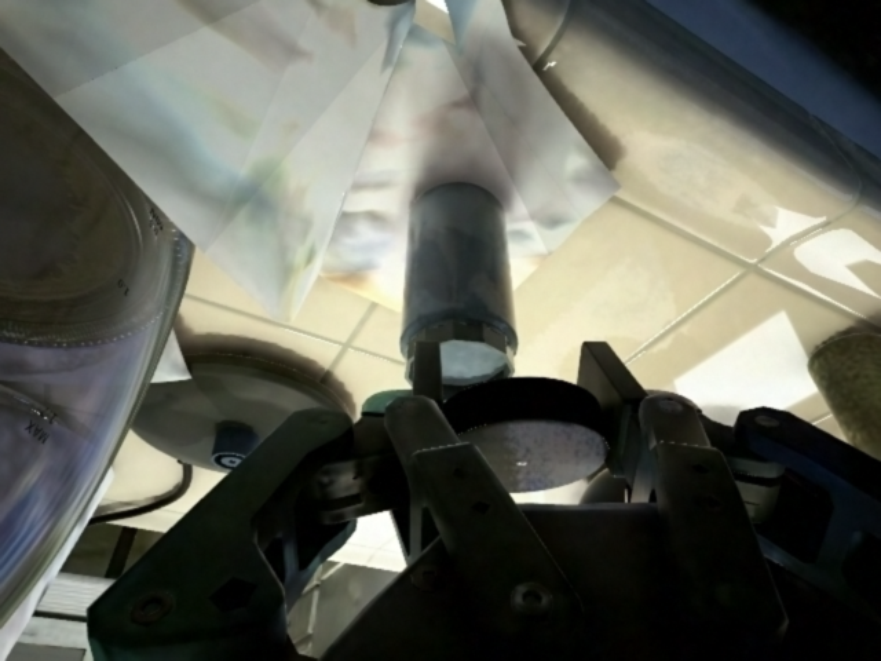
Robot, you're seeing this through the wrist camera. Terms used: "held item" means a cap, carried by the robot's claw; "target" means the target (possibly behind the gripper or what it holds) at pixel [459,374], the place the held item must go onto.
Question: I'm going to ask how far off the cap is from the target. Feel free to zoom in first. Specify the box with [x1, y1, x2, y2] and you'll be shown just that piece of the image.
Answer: [310, 140, 690, 520]
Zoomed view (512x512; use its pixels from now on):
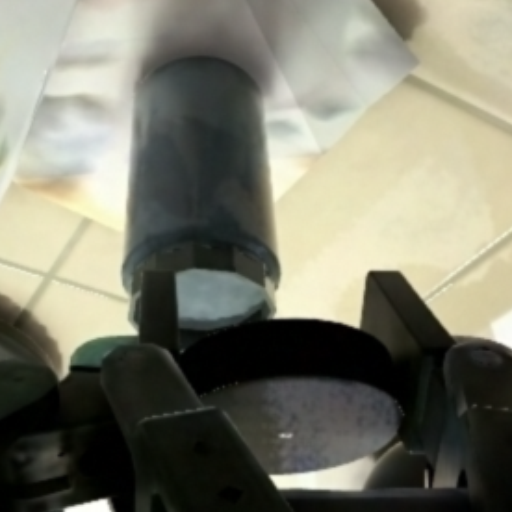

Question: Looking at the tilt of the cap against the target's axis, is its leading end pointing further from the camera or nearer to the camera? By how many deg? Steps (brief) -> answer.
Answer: If it were straight, the cap would be seen about 60° from end-on
It's seen about 62° from end-on
Its rear end leans 62 - 60 = 2° further from the camera, so its leading end points nearer to the camera
Answer: 2 degrees nearer

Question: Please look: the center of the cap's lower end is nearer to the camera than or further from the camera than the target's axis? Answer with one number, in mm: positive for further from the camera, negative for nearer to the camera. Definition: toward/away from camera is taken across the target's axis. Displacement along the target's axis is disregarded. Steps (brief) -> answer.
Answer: Leading end at x=279, y=376, target at x=201, y=314
Gap along the axis ≈ 35.0 mm
Pushed straight on, it lands at x=267, y=242
Its miss has a component of 68.7 px nearer to the camera
Scale that way ≈ 2.52 px/mm
Offset = 68.7 / 2.52 = 27.3 mm
Answer: -27.3
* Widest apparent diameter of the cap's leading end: 224 px
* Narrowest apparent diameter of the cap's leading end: 105 px
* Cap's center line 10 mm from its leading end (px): x=284, y=422
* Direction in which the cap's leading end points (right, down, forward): [-0.01, -0.80, 0.60]
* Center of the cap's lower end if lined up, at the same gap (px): x=203, y=440
